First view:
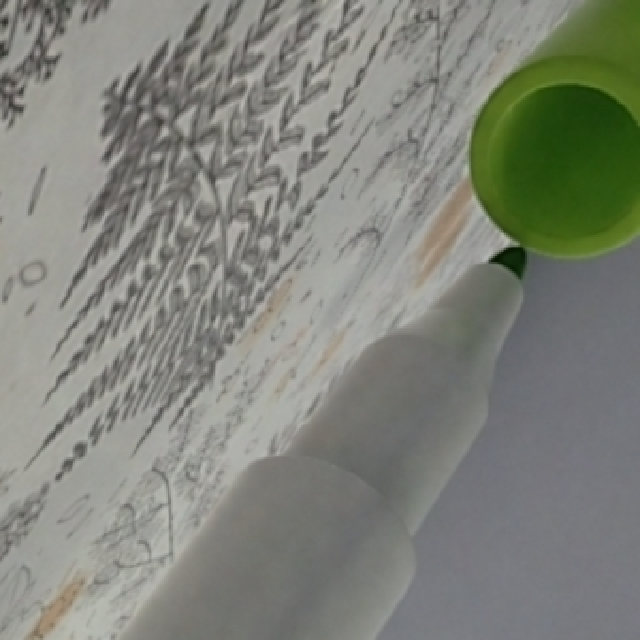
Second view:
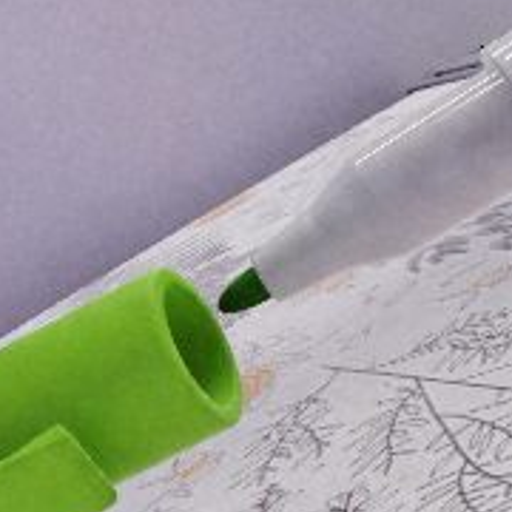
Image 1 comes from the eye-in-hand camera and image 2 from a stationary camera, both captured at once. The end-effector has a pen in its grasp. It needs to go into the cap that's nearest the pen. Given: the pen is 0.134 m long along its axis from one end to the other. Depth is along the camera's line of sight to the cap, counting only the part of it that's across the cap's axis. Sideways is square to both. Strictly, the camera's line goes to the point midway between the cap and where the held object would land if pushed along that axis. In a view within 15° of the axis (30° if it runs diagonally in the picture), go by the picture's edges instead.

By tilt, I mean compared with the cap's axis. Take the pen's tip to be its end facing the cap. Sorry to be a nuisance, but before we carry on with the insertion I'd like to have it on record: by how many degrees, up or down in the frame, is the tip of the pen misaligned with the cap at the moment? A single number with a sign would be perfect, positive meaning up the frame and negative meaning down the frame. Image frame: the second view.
-6°
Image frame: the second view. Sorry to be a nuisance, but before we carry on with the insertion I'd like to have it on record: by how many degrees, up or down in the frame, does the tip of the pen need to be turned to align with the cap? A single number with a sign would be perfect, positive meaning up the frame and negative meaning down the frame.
+6°
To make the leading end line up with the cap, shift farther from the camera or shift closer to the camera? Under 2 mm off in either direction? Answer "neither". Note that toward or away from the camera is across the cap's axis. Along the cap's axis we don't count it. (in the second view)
Closer
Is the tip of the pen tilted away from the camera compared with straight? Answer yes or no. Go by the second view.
no
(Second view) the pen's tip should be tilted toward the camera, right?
no
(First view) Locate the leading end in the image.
(520,249)
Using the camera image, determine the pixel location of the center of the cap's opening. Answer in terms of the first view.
(566,162)
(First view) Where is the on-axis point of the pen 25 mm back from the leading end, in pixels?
(309,550)
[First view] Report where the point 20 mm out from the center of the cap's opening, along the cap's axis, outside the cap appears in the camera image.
(400,336)
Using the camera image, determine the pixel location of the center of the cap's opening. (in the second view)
(199,345)
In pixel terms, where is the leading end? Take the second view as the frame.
(218,309)
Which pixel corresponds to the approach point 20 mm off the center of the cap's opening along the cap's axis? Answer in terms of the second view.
(486,203)
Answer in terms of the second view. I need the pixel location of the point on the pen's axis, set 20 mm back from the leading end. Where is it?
(476,146)
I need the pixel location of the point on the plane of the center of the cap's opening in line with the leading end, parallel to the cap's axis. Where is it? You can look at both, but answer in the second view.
(210,313)
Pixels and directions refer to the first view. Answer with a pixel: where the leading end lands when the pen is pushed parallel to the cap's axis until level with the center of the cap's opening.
(525,244)
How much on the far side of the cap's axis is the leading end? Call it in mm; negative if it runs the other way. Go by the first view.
5.1
